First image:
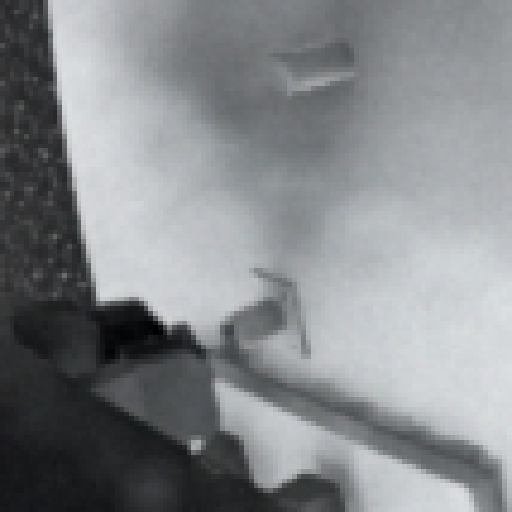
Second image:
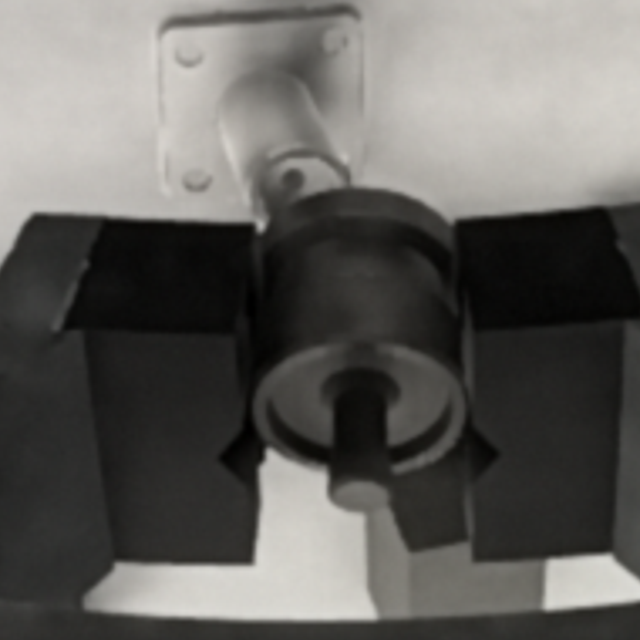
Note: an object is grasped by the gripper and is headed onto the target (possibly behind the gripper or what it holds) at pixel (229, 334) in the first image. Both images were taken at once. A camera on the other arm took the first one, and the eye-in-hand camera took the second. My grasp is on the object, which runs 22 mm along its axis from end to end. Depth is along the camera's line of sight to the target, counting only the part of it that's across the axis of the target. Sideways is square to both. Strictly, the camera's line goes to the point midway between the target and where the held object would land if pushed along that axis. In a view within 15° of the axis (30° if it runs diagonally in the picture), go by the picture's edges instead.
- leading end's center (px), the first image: (198, 353)
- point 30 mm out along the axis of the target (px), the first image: (130, 376)
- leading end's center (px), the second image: (358, 263)
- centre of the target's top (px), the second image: (299, 192)
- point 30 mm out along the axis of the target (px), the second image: (405, 424)
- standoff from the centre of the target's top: 11.1 mm
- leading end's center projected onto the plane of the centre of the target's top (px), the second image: (323, 191)
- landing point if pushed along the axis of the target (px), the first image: (233, 337)
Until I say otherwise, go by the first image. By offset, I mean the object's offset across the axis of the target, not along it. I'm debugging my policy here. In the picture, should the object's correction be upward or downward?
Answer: Upward
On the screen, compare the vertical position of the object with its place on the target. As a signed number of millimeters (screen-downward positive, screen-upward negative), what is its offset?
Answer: +0.9 mm
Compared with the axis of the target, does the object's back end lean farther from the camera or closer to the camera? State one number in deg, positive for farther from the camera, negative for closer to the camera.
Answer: 16
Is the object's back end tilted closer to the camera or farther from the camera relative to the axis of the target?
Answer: farther
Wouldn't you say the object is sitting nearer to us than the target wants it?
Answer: Yes
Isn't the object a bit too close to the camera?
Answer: Yes
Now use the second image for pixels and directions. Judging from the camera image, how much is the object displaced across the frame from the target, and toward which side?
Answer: 1.7 mm toward the right
